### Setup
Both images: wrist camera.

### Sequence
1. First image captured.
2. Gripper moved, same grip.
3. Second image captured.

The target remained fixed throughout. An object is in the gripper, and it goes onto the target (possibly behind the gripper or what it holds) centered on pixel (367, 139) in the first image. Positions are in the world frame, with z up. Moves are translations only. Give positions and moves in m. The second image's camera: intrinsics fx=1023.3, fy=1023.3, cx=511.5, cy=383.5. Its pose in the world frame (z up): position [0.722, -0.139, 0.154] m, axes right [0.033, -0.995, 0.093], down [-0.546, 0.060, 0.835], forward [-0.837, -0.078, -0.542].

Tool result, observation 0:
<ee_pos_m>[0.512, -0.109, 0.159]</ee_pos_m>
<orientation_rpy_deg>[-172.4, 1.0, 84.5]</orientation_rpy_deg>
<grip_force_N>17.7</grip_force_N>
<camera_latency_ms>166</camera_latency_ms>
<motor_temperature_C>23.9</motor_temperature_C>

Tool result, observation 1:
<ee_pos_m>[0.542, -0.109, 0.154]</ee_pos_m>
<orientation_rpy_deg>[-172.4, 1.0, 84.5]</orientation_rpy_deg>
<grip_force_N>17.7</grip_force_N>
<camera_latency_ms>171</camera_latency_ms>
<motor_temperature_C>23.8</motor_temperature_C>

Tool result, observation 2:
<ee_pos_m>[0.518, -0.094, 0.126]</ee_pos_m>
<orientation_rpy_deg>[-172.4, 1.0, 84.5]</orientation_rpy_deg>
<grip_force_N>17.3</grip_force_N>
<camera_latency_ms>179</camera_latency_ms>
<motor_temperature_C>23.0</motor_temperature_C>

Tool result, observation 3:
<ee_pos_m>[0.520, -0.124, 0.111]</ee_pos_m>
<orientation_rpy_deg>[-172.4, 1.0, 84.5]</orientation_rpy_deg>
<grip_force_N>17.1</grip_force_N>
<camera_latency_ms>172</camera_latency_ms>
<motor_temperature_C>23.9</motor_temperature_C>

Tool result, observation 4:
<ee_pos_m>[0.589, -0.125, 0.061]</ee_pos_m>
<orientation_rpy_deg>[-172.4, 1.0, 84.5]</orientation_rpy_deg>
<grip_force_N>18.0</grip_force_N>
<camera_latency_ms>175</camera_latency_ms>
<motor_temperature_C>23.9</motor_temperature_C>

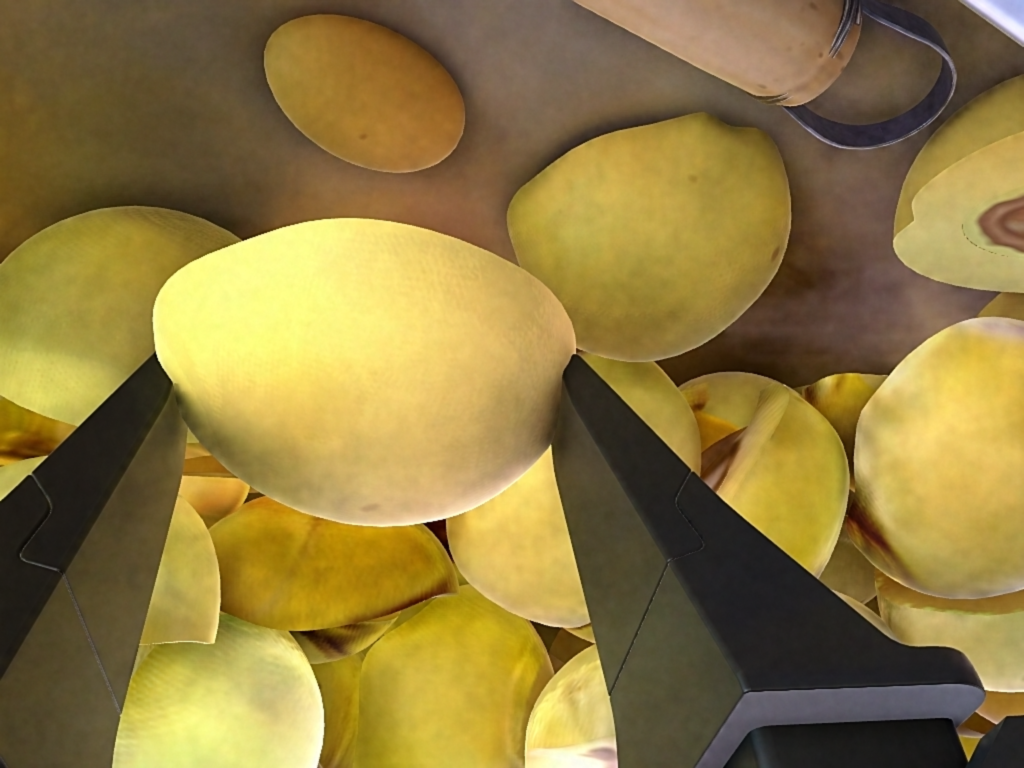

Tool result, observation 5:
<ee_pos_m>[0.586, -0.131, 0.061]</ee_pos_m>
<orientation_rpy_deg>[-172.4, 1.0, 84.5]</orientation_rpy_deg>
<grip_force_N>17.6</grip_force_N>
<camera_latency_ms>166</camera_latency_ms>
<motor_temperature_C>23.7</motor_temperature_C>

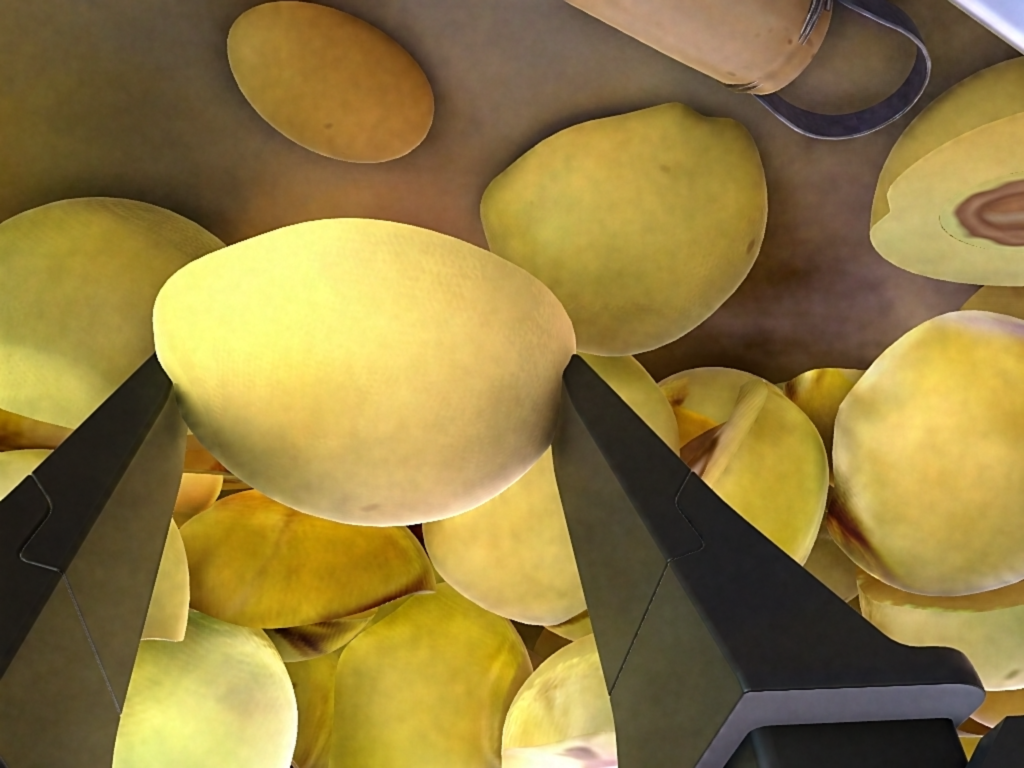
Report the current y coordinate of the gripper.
-0.131

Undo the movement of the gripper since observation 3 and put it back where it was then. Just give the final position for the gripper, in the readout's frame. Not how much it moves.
[0.520, -0.124, 0.111]
